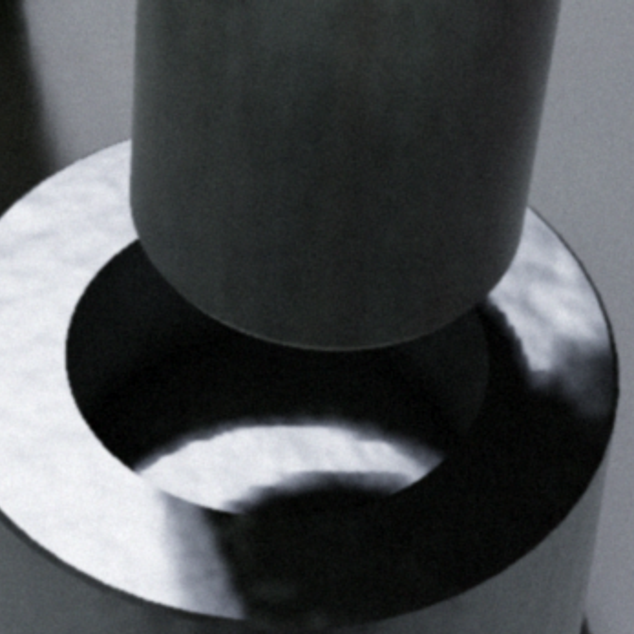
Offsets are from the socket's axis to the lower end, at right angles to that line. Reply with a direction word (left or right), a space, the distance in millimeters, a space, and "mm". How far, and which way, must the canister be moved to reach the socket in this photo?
left 4.5 mm
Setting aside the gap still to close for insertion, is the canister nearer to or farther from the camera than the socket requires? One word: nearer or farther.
farther
